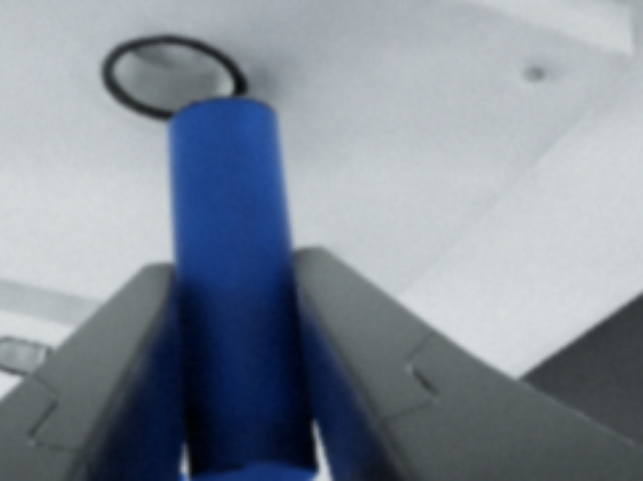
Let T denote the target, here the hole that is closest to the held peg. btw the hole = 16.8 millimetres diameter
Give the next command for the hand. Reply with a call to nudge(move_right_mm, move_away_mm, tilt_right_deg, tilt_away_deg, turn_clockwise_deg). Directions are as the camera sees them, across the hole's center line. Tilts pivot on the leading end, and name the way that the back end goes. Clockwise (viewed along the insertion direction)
nudge(-7.6, 1.7, -11, -2, 0)
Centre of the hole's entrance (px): (173, 81)
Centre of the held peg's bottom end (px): (222, 124)
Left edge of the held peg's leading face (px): (164, 125)
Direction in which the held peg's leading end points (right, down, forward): [-0.09, -0.92, 0.38]
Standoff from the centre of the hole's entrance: 7.0 mm
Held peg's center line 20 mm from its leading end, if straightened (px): (204, 254)
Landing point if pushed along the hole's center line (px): (228, 83)
